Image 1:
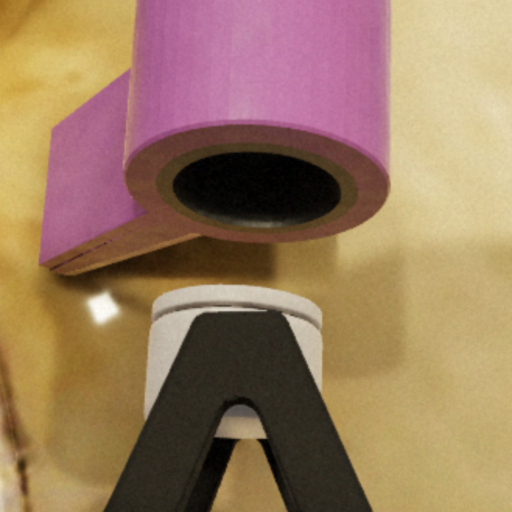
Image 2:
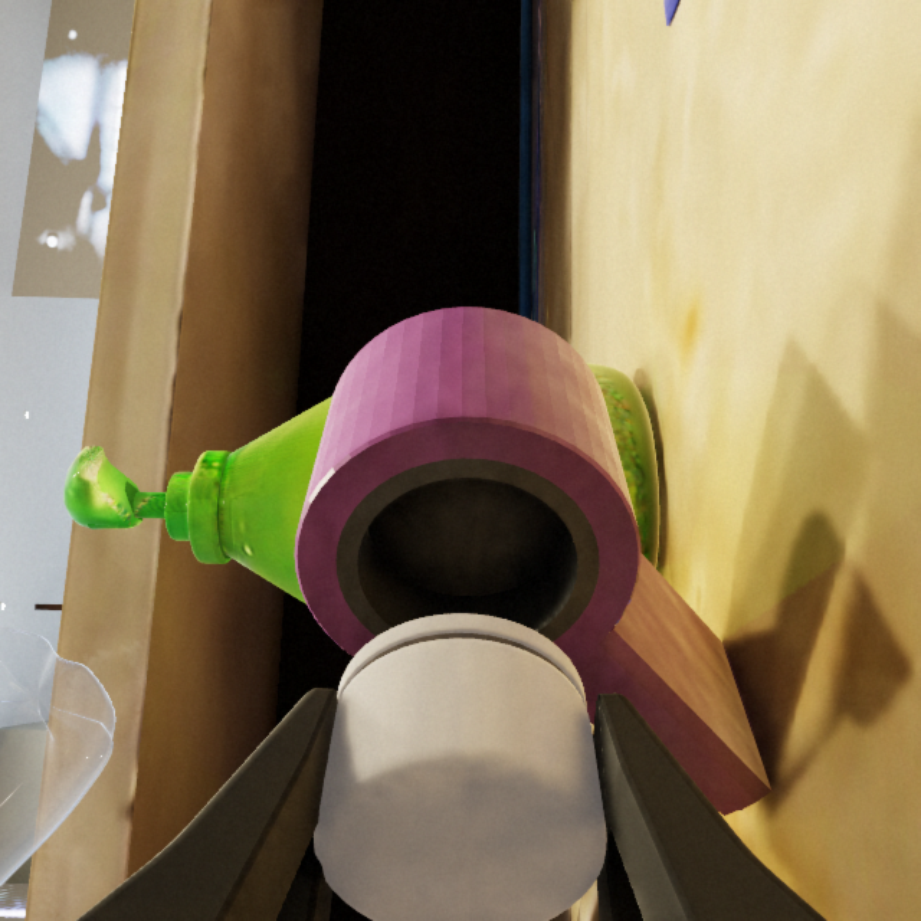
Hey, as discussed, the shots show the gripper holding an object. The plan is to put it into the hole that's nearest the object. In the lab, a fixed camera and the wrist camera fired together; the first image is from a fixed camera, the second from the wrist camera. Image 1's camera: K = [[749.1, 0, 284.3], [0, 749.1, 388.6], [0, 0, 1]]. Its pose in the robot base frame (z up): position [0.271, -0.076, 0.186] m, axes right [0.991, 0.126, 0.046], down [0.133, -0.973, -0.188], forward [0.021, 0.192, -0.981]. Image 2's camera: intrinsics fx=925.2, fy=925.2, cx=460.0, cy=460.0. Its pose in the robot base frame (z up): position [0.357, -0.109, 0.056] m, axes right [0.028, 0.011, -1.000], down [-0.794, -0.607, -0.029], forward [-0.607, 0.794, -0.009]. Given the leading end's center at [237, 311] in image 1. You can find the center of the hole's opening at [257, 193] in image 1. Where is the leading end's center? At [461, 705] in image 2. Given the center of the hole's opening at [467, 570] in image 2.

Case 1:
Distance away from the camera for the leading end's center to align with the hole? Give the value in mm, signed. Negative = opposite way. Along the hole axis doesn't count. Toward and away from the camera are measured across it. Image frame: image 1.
0.6
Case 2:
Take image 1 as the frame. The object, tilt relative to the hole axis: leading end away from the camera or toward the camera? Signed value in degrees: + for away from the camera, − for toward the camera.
0
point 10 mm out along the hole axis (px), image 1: [255, 243]
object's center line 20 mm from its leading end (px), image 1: [232, 420]
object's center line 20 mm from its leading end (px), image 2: [459, 848]
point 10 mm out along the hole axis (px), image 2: [467, 616]
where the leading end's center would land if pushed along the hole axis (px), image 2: [462, 584]
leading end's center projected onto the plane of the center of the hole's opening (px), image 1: [243, 191]
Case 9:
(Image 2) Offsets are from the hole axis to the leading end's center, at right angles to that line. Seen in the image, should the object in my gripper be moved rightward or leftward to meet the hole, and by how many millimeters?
Rightward, 0.7 mm
